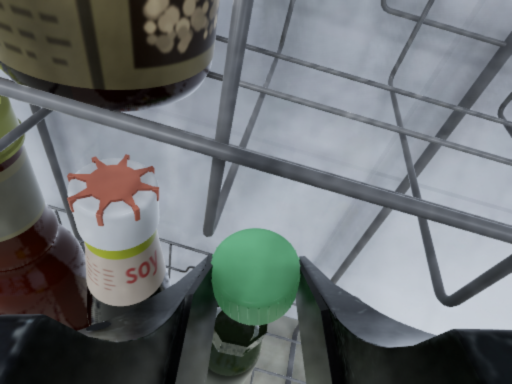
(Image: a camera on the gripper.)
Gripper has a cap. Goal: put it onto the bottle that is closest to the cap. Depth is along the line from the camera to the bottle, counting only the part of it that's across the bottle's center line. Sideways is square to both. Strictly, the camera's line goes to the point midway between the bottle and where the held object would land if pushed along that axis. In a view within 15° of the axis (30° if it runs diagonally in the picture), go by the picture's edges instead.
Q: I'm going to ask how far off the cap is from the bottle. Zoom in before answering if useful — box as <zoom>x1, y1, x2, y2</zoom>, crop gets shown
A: <zoom>170, 194, 360, 384</zoom>
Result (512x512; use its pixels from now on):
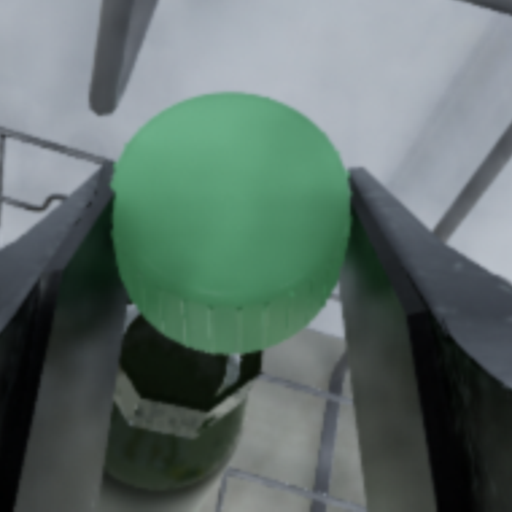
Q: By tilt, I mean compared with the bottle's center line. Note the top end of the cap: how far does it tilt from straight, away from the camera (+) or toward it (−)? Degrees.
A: -4°
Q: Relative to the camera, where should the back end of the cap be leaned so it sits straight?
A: Away from the camera
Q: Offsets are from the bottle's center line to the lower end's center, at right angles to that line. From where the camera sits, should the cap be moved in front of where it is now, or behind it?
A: in front
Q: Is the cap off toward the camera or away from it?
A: away
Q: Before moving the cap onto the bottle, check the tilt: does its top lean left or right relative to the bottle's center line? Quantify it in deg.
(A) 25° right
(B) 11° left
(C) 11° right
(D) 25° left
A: B
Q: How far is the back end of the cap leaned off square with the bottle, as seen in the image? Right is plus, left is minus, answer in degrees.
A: -11°
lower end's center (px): (229, 242)
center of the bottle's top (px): (189, 323)
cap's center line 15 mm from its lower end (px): (230, 193)
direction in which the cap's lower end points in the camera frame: [-0.01, 0.70, 0.72]
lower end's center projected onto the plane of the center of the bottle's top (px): (199, 314)
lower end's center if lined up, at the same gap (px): (218, 251)
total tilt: 11°
